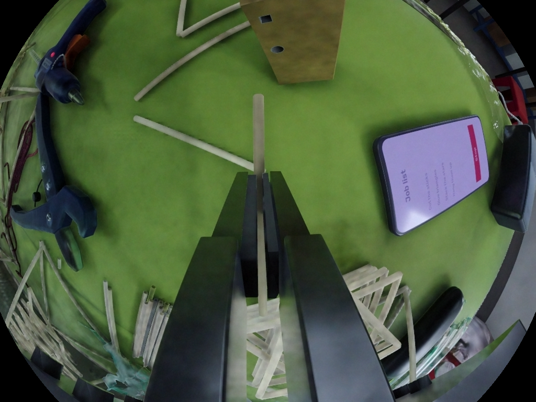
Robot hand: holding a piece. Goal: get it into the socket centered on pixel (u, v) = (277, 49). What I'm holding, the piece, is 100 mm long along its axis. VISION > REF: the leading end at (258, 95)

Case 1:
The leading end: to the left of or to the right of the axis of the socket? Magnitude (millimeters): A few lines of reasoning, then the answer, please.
Leading end at (258, 95), socket at (277, 49)
Gap along the axis ≈ 25.5 mm
Pushed straight in, it lands at (253, 44)
Its miss has a component of 23.3 px to the left
Scale that way ≈ 2.3 px/mm
Offset = 23.3 / 2.3 = 10.1 mm
=> 10.1 mm left
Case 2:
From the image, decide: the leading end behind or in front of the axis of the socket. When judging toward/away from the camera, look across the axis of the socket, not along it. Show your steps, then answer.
Leading end at (258, 95), socket at (277, 49)
Gap along the axis ≈ 25.5 mm
Pushed straight in, it lands at (253, 44)
Its miss has a component of 7.4 px toward the viewer
Scale that way ≈ 1.23 px/mm
Offset = 7.4 / 1.23 = 6.0 mm
=> In front
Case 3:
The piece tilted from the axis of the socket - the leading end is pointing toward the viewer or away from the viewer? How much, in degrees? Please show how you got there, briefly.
Leading end at (258, 95)
50 mm back along its center line: (260, 221)
If it were straight, that would be at (271, 222)
The difference has a component of 1.7 px away from the viewer
At about 0.64 px/mm, that's 1.7 / 0.64 = 2.7 mm
Its tail end leans asin(2.7 / 50) = 3° that way, so its leading end points toward the viewer
=> 3° toward
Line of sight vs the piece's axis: 71°
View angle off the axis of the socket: 55°
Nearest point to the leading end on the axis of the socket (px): (284, 97)
